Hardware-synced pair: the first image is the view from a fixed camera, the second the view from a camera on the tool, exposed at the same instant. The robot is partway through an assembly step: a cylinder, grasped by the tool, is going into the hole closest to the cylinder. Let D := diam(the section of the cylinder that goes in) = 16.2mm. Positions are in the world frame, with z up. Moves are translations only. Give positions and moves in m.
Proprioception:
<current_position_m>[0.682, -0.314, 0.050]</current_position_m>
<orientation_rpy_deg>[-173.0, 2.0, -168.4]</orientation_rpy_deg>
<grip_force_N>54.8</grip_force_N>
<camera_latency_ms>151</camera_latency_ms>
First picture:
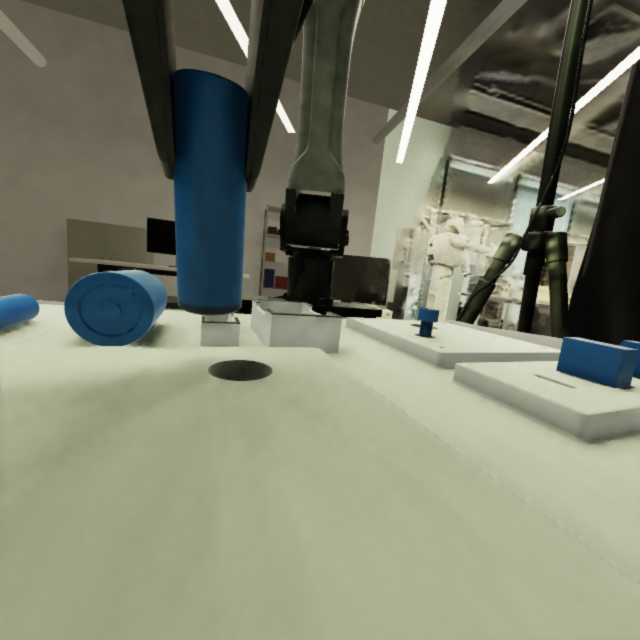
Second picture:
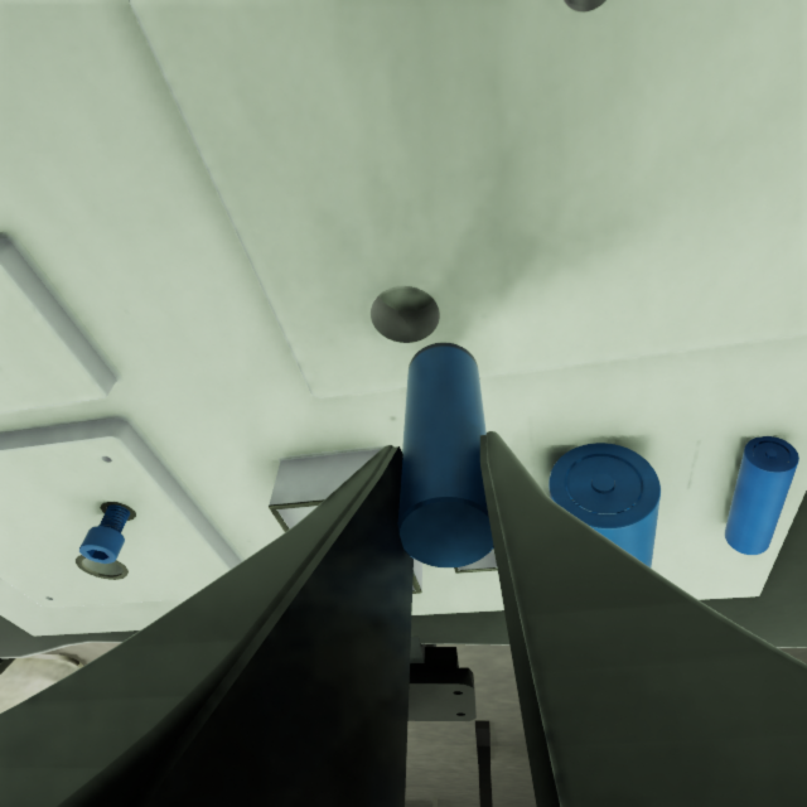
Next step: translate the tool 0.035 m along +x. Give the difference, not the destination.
[0.035, 0.000, 0.000]

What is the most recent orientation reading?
[-173.0, 2.0, -168.4]
